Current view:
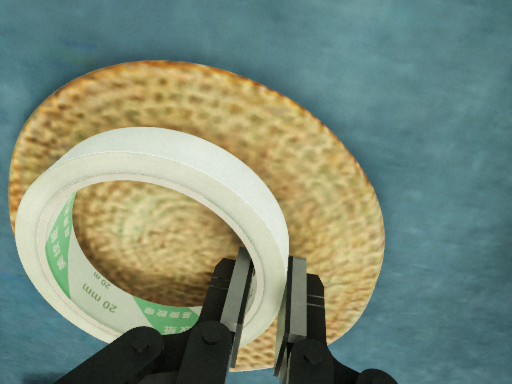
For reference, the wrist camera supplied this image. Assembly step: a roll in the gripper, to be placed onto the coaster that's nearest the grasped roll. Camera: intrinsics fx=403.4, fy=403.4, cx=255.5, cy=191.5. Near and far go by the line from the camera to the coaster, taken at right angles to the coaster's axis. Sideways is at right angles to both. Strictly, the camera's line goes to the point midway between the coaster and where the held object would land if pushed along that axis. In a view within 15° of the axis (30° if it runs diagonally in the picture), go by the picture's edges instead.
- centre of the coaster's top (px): (186, 256)
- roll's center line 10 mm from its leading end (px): (157, 255)
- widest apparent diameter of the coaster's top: 388 px
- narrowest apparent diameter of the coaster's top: 292 px
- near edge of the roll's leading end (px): (209, 139)
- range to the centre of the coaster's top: 17.6 cm
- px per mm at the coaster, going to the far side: 1.7
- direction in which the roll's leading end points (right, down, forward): [0.12, -0.52, 0.84]
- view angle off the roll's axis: 43 degrees
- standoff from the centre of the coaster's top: 4.3 mm
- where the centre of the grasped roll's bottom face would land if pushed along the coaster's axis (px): (169, 232)

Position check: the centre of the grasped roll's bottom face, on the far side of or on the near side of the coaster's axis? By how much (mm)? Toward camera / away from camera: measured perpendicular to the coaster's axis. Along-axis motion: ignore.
8.2 mm to the near side

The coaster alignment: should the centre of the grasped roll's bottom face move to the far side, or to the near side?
far side
